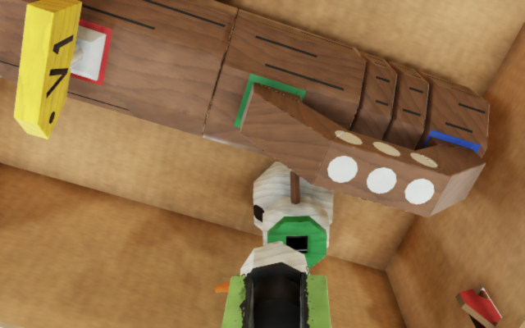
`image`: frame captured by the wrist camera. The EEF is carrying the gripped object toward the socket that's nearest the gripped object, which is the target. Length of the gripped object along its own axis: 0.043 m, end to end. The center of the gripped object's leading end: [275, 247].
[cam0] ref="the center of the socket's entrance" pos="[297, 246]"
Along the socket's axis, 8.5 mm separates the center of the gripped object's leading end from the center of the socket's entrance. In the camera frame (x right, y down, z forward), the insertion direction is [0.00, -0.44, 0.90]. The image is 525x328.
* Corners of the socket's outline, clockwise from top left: [284, 236], [309, 236], [309, 256], [285, 256]
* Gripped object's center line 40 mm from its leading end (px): [276, 314]
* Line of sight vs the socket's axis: 35.9 deg
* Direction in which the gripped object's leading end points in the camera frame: [0.01, -0.38, 0.93]
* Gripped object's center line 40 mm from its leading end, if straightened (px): [277, 320]
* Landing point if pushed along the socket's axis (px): [274, 235]
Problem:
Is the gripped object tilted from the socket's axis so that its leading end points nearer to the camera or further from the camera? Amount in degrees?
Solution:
Further, 3.8 deg
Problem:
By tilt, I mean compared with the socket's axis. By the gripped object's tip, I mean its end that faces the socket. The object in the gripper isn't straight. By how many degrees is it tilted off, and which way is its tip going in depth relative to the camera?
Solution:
3.8°, tip away from the camera
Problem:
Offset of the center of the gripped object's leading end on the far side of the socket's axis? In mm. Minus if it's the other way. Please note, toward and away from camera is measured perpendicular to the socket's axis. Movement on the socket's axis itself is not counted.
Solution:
-6
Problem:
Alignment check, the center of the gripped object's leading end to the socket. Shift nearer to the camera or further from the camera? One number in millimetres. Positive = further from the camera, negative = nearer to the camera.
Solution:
6
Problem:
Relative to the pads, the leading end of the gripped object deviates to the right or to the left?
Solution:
Left
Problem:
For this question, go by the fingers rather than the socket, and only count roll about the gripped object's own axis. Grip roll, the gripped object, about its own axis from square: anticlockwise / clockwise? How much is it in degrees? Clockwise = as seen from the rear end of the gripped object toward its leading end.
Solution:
Anticlockwise, 14.1 deg
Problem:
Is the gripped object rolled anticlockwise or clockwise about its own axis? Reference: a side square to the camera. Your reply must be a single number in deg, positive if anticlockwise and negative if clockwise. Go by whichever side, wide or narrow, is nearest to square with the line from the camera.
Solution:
13.3
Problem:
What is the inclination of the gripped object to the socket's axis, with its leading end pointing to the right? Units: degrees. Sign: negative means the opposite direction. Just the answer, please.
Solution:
0.4
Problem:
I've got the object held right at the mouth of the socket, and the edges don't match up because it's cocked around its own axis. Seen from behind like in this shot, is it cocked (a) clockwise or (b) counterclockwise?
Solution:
b
